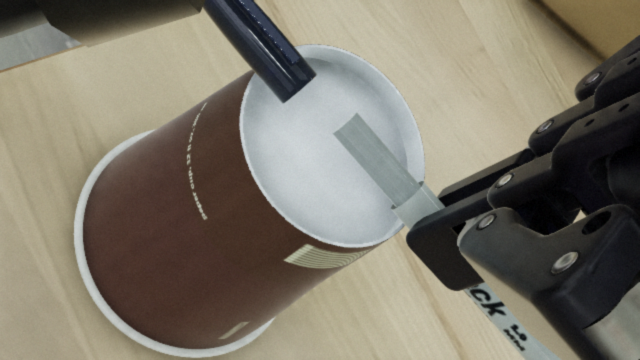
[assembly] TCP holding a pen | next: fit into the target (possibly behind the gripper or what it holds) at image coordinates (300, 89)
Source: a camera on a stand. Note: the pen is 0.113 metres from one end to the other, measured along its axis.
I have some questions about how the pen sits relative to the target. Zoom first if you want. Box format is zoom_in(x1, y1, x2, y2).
zoom_in(210, 30, 440, 260)
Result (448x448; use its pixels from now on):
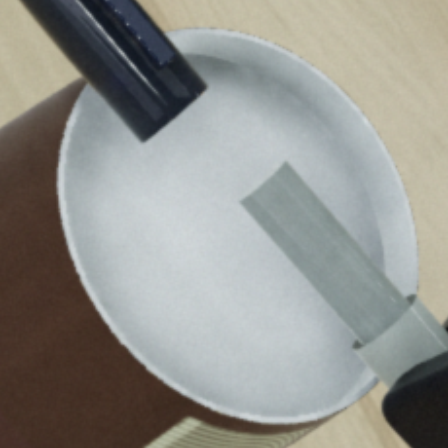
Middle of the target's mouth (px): [175, 115]
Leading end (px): [261, 180]
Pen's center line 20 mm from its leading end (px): [353, 286]
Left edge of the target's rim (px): [147, 140]
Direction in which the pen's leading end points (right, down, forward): [-0.66, -0.75, -0.12]
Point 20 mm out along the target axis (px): [268, 224]
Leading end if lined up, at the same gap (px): [244, 196]
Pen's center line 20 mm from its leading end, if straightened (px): [353, 287]
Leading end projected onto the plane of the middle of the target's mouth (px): [193, 100]
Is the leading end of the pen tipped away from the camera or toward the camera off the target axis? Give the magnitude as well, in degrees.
0°
